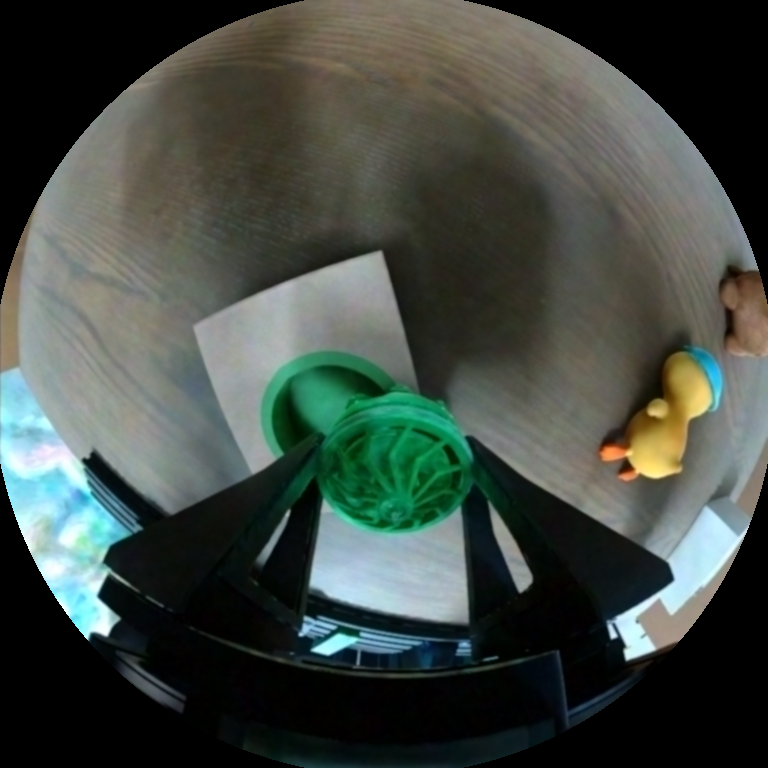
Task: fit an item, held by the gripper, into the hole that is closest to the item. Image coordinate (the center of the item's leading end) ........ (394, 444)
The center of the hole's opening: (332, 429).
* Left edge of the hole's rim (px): (270, 414)
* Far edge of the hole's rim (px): (324, 481)
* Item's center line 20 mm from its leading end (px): (394, 477)
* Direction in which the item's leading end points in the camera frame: [0.03, -0.33, 0.94]
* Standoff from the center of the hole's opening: 1.9 mm
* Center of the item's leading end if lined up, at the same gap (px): (331, 431)
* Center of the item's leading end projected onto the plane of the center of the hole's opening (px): (394, 442)
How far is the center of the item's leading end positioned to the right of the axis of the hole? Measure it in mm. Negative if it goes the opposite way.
24.8
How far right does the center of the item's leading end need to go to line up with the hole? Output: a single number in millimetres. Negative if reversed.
-24.8
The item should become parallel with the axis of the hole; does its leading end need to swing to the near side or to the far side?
Far side
